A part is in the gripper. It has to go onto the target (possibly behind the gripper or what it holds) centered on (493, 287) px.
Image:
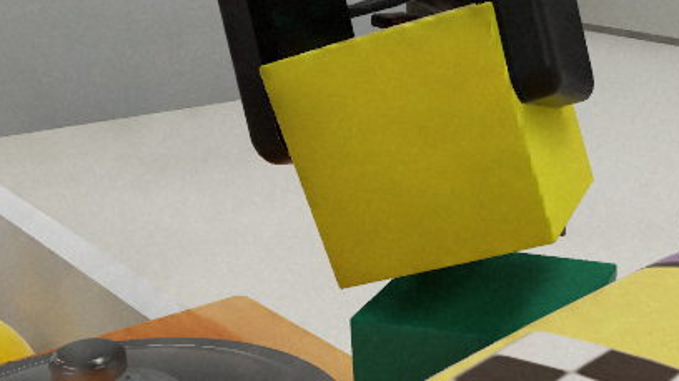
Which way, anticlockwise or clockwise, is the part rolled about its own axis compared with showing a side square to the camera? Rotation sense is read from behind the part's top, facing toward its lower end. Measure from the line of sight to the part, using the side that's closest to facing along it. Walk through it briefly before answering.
Across its lower end, its midline runs from [380, 251] to [577, 208]
Square to the camera, that would run from [373, 262] to [577, 199]
So it's rolled about 20° clockwise
=> Clockwise
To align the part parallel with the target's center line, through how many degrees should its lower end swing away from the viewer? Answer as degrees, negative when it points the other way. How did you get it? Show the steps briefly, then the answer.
If it were straight, the part would be seen about 70° from end-on
It's seen about 77° from end-on
Its top leans 77 - 70 = 7° away from the viewer, so its lower end points toward the viewer
=> 7
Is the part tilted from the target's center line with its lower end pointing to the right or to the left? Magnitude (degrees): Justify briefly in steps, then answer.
Lower end at [476, 230]
20 mm back along its center line: [430, 87]
If it were straight, that would be at [475, 83]
The difference has a component of 44.8 px to the left
At about 7.83 px/mm, that's 44.8 / 7.83 = 5.7 mm
Its top leans asin(5.7 / 20) = 17° that way, so its lower end points to the right
=> 17° right
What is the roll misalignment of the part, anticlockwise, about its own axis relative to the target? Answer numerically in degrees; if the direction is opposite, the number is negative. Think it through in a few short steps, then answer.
Across its lower end, its midline runs from [380, 251] to [577, 208]
Matched to the target, that would run from [383, 249] to [575, 210]
So it's rolled about 4° anticlockwise
=> 4
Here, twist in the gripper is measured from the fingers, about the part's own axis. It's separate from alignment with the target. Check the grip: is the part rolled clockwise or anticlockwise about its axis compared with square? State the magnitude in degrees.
1° anticlockwise
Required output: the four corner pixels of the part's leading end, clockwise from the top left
[338, 290], [414, 219], [594, 179], [556, 244]
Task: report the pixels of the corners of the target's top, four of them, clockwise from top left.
[346, 317], [431, 240], [619, 262], [572, 347]
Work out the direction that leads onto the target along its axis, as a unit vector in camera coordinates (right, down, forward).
[-0.04, 0.93, 0.37]
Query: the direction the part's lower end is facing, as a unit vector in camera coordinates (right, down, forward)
[0.26, 0.92, 0.29]
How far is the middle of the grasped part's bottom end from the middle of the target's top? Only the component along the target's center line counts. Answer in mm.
8.0 mm
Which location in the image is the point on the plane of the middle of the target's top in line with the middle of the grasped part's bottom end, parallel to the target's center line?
[477, 284]
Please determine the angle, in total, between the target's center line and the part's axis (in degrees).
18
